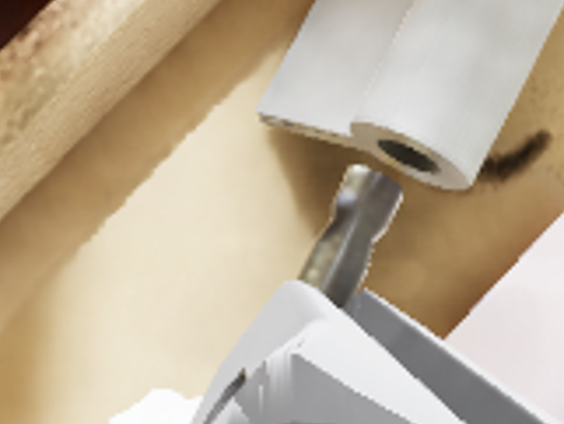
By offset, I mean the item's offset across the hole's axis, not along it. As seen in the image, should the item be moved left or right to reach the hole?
Right
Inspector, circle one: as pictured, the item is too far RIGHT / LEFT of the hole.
Left
